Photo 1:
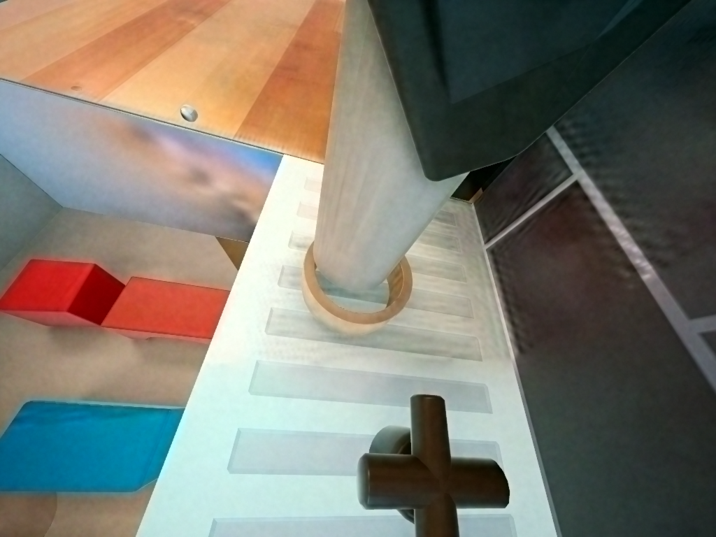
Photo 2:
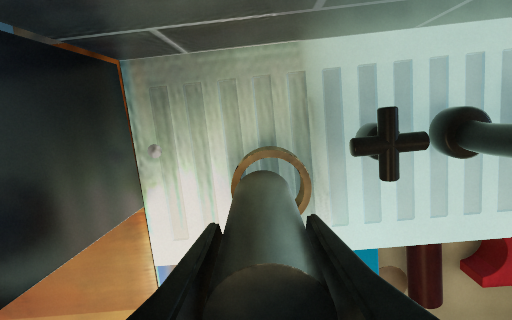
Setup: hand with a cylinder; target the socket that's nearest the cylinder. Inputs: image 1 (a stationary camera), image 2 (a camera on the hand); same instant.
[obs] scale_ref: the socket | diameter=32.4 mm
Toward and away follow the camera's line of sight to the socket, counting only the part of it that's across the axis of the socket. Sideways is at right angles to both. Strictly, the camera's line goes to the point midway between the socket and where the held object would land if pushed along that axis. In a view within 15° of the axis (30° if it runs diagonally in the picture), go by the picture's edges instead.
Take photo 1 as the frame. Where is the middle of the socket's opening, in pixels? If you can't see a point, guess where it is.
(361, 269)
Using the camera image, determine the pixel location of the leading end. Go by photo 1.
(353, 254)
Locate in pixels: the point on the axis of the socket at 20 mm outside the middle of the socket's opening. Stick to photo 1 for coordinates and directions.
(379, 235)
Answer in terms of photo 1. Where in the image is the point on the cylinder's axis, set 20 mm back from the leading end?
(369, 217)
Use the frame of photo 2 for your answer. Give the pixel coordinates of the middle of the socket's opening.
(271, 189)
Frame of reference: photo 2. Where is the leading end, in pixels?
(262, 198)
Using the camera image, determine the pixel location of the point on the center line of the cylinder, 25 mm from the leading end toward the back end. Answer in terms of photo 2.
(263, 216)
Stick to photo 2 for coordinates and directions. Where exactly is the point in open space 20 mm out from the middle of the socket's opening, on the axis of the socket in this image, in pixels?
(272, 202)
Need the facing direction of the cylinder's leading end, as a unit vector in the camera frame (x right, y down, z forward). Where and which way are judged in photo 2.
[0.01, -0.18, 0.98]
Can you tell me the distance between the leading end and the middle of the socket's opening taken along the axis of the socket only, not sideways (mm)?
1.9 mm
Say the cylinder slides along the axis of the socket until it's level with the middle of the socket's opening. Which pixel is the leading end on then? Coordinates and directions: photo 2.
(262, 197)
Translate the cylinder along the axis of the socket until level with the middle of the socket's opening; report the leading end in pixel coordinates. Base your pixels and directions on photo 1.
(352, 256)
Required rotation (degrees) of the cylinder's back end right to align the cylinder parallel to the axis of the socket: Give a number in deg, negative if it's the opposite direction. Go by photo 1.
0
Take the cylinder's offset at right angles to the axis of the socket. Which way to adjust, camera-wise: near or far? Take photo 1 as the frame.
Near.
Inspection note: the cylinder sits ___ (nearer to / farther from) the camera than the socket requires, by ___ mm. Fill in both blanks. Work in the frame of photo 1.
Farther from, 3.3 mm
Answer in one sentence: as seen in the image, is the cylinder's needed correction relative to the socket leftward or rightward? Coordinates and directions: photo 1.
Its needed correction is rightward.
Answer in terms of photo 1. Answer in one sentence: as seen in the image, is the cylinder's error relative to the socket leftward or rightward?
Its error is leftward.
